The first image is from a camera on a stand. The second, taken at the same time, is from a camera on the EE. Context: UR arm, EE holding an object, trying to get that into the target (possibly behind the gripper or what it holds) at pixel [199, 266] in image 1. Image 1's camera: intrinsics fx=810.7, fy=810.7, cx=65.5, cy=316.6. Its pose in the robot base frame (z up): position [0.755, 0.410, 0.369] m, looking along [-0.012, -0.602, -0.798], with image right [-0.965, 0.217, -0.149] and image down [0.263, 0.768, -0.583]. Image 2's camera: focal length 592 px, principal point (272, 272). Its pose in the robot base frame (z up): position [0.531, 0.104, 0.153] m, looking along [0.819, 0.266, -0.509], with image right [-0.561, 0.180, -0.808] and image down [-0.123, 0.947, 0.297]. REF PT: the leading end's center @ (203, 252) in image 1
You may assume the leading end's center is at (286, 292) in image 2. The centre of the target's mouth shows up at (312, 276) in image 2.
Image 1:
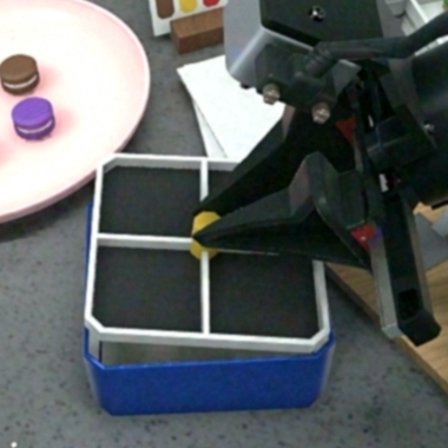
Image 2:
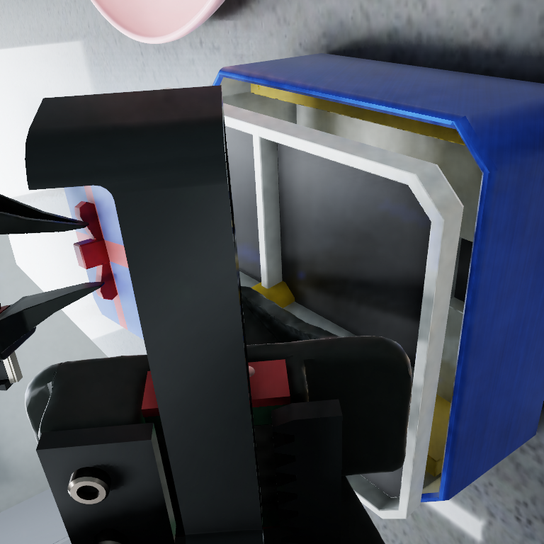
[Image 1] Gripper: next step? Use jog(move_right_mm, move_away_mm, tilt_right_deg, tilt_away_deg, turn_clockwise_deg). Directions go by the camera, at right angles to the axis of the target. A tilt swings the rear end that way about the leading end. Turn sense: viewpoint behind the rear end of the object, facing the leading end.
jog(-1.8, 0.7, -7, 3, -3)
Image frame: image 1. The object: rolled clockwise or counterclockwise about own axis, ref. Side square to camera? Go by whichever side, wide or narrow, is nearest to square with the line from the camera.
Counterclockwise
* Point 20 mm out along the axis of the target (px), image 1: (199, 240)
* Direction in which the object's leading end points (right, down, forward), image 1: [0.03, 0.54, 0.84]
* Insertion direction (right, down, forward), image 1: [0.15, 0.58, 0.80]
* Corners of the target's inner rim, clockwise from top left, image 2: (207, 72), (488, 134), (435, 516), (229, 344)
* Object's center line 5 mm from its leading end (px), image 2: (275, 299)
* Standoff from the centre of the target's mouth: 11.8 mm
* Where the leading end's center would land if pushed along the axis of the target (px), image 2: (316, 281)
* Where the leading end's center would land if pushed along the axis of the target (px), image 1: (203, 267)
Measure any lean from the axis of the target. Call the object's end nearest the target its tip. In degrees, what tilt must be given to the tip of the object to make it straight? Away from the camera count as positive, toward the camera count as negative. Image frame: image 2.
-4°
